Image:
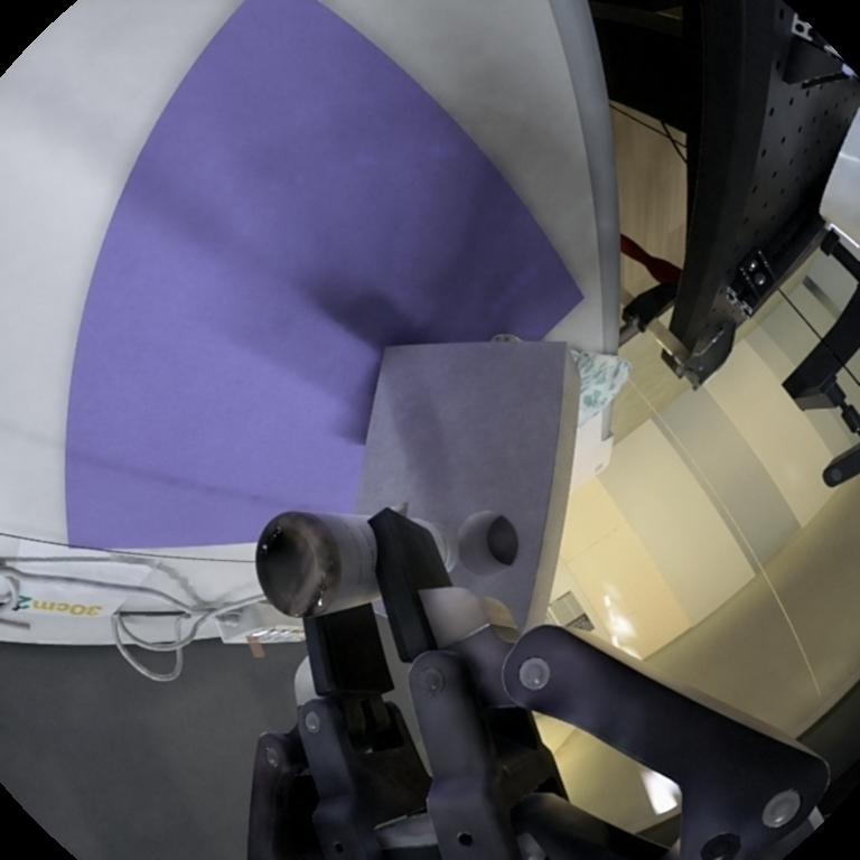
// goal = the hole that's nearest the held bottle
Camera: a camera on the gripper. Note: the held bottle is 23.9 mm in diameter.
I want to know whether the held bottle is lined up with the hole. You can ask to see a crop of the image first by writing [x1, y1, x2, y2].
[230, 300, 660, 730]
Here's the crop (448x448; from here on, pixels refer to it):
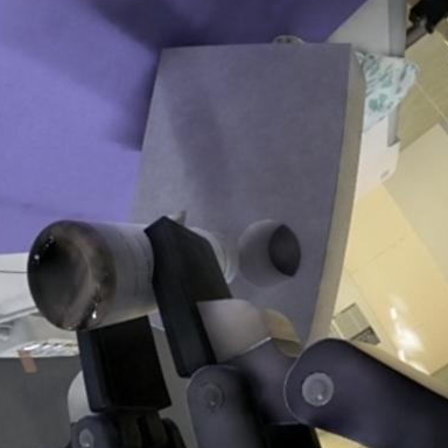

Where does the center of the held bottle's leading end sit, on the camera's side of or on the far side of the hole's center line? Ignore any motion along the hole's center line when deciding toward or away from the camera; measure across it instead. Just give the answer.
far side

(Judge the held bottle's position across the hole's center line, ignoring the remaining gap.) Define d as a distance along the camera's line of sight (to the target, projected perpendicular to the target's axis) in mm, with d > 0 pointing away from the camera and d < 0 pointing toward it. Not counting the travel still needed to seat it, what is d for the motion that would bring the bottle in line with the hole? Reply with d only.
-15

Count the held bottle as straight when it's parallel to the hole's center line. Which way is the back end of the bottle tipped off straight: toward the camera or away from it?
The back end is tipped toward the camera.

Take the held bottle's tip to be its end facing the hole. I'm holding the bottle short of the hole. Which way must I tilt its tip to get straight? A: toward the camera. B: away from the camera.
A
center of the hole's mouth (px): x=267, y=254
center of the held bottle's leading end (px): x=213, y=260
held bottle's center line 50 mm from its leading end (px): x=136, y=269
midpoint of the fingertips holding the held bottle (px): x=139, y=261
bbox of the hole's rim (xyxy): [236, 219, 300, 288]
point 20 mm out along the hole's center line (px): x=246, y=257
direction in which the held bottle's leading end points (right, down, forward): [0.41, 0.23, 0.88]
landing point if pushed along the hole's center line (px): x=231, y=257
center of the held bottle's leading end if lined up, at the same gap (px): x=252, y=256
